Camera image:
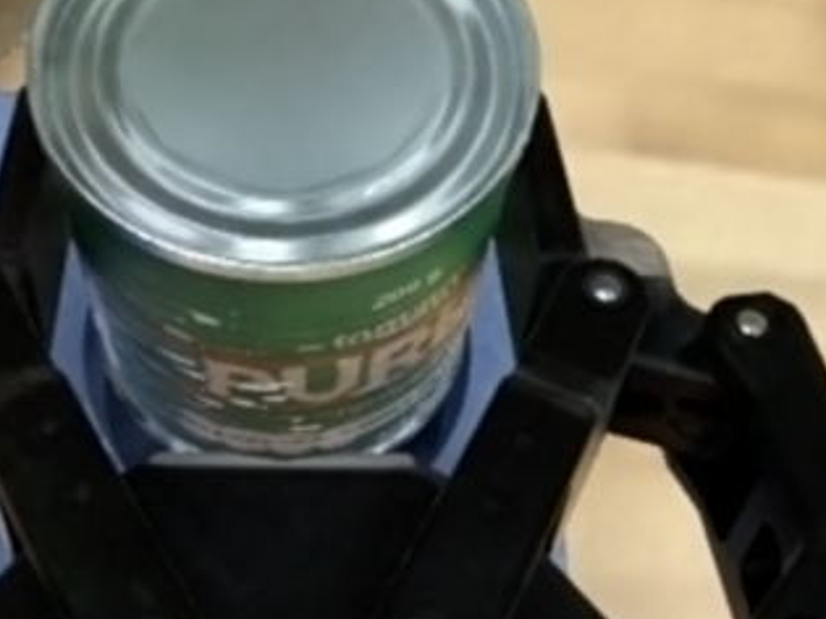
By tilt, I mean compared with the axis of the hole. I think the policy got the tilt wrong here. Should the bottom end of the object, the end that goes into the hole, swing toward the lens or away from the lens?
away
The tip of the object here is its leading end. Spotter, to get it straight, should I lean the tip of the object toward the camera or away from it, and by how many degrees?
Away from the camera, 9.8°
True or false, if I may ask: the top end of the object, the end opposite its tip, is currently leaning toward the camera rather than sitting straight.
False
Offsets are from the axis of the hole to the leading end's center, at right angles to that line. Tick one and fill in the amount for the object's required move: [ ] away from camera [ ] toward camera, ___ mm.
Toward camera, 4.9 mm
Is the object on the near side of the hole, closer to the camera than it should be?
No
